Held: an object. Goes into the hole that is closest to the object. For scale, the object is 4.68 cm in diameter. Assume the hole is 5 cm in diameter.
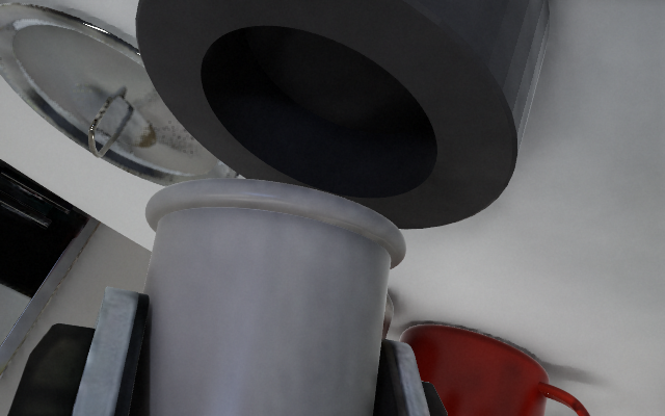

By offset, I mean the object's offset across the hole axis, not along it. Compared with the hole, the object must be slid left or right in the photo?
Left
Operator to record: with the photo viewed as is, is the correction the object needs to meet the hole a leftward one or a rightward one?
Leftward
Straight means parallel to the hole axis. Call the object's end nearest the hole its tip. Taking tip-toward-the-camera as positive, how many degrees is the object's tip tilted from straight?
4 degrees
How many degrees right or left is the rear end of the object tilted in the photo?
15° right.
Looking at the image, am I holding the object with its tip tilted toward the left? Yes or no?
Yes
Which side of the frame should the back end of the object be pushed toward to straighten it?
Left
